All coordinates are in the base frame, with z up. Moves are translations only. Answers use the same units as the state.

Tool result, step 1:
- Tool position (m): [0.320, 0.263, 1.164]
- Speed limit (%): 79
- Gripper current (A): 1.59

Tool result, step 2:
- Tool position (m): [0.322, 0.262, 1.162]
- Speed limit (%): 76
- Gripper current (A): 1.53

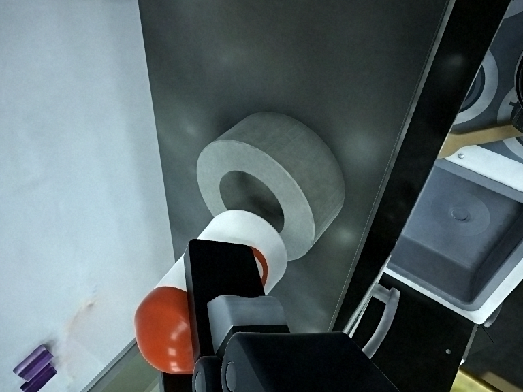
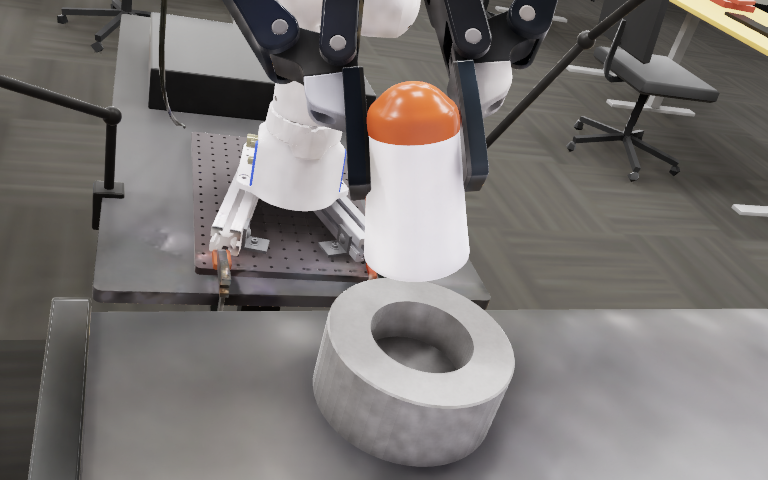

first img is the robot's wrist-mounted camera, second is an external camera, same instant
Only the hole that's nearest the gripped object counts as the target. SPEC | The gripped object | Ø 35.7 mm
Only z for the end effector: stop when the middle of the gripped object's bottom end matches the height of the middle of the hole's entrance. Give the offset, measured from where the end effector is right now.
[0.000, 0.000, -0.022]

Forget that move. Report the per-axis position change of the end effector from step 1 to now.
[0.002, -0.001, -0.002]
